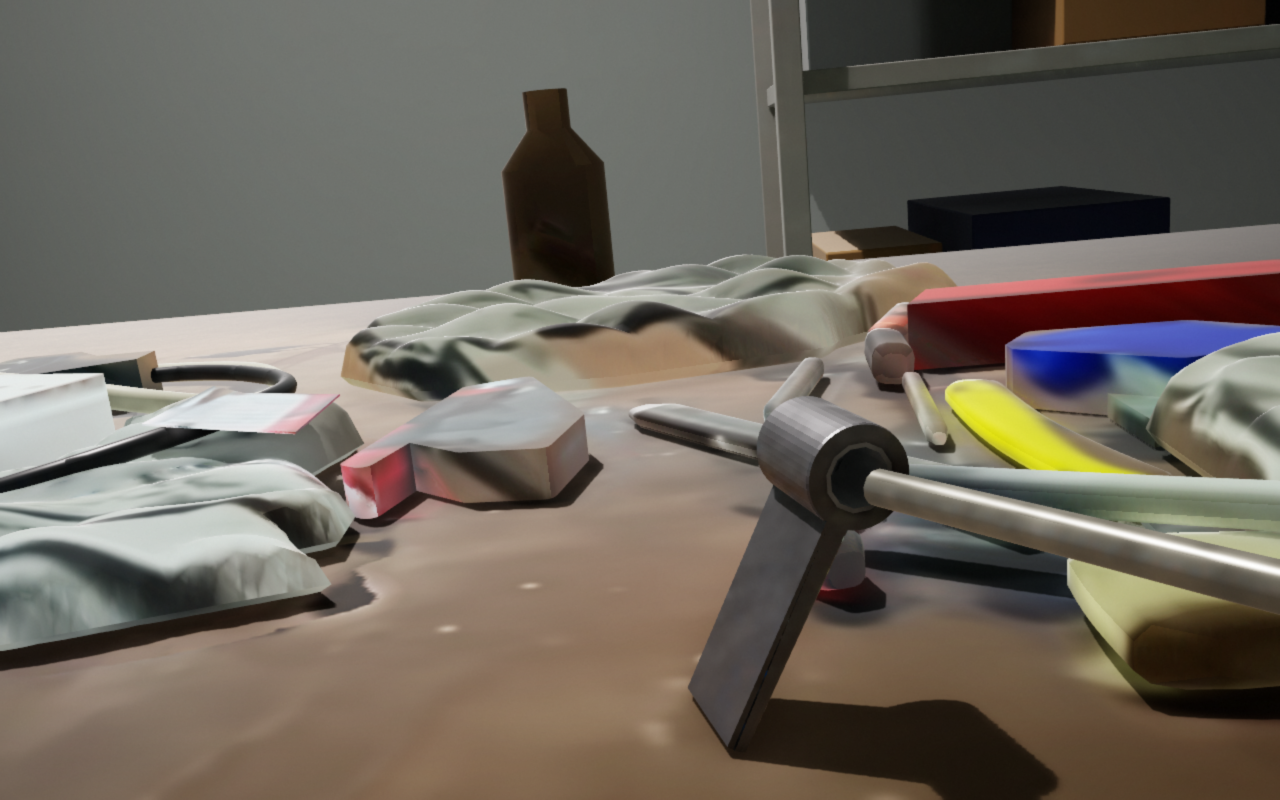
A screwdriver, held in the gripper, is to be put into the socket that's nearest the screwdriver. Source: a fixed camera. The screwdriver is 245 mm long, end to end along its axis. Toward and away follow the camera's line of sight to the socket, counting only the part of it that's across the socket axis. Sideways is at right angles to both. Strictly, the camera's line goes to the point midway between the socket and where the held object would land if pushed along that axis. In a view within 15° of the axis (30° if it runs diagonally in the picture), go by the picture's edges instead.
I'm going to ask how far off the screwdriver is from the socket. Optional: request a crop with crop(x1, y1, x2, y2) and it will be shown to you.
crop(810, 340, 1100, 630)
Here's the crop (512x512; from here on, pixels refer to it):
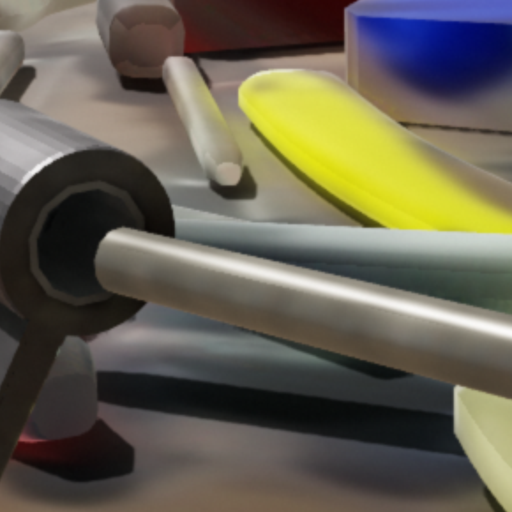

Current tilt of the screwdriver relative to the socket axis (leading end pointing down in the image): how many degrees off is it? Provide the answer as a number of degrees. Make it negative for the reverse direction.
+12

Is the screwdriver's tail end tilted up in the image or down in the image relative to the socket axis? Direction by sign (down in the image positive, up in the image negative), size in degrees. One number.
-12

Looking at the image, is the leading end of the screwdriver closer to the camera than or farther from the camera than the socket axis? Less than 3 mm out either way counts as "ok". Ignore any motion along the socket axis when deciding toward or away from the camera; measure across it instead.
ok

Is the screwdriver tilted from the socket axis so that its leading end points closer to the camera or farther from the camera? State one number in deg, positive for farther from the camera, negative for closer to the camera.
-12

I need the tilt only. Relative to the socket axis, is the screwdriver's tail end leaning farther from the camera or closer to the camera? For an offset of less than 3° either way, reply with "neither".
farther

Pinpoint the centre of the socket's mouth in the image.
(87, 243)

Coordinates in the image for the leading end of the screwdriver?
(119, 260)

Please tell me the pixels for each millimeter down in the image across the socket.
12.5

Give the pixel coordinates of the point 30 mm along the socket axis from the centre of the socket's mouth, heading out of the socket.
(298, 367)

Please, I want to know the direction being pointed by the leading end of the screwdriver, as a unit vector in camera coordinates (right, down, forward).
[-0.52, -0.11, 0.85]

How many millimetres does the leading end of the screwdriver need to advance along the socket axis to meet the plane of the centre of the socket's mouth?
4.7 mm

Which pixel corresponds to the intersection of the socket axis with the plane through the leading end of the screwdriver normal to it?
(115, 259)

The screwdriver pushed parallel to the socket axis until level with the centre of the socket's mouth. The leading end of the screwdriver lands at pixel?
(91, 243)
